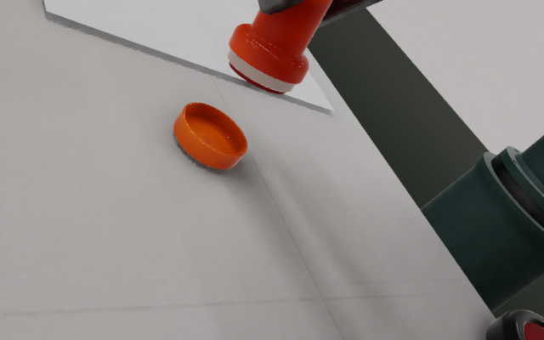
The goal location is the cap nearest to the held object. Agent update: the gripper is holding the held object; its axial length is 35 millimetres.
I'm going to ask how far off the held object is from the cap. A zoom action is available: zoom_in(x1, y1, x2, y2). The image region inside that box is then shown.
zoom_in(110, 0, 370, 260)
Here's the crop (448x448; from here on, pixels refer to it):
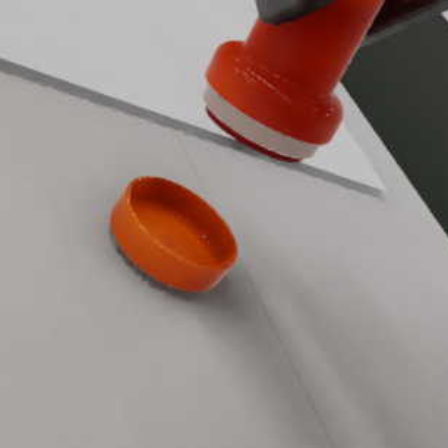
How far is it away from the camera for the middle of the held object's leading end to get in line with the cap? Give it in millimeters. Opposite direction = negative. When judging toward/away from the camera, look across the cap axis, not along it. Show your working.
Bottom at [254, 132], cap at [184, 221]
Gap along the axis ≈ 22.6 mm
Pushed straight on, it lands at [188, 218]
Its miss has a component of 5.0 px away from the camera
Scale that way ≈ 2.48 px/mm
Offset = 5.0 / 2.48 = 2.0 mm
So: -2.0
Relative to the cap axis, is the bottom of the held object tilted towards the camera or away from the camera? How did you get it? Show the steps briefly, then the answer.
If it were straight, the held object would be seen about 68° from end-on
It's seen about 74° from end-on
Its back end leans 74 - 68 = 6° away from the camera, so its bottom points towards the camera
So: Towards
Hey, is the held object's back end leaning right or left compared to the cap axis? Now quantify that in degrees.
Left, 9°
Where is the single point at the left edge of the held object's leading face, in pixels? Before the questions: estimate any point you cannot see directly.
[202, 102]
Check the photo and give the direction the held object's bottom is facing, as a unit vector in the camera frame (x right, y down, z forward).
[-0.47, 0.78, 0.41]
